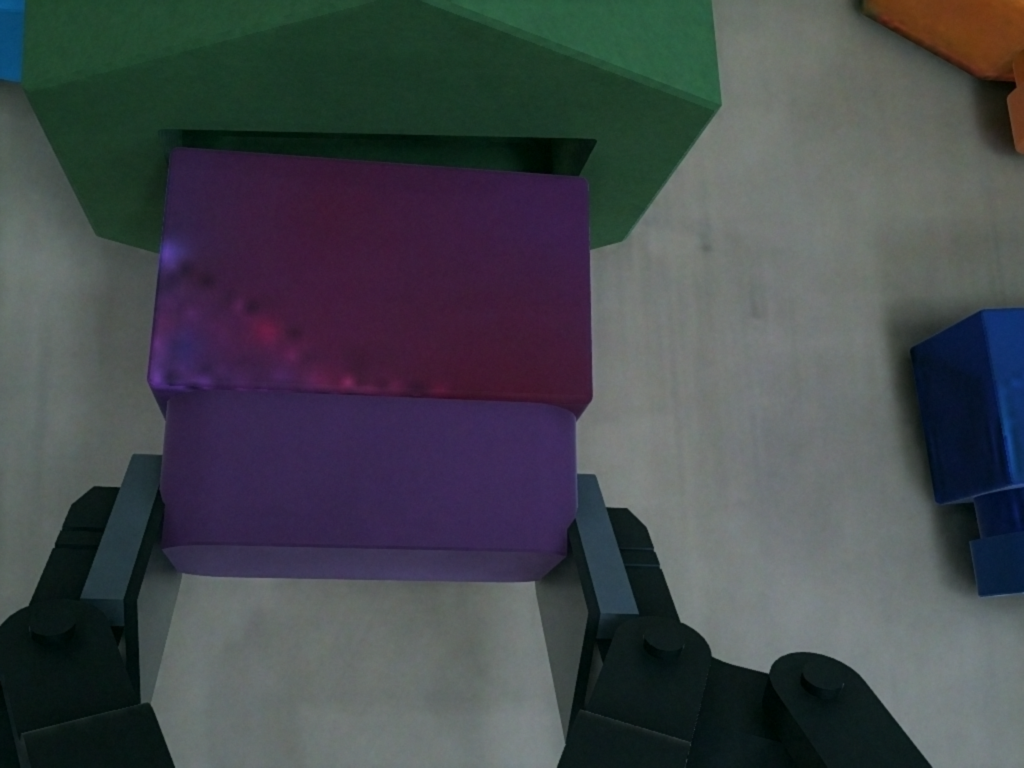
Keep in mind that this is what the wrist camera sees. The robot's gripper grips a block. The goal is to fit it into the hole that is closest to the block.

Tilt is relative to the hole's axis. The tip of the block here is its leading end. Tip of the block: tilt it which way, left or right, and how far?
3° to the left
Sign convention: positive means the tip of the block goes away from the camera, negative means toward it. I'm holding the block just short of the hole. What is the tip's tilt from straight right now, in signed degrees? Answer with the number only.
5
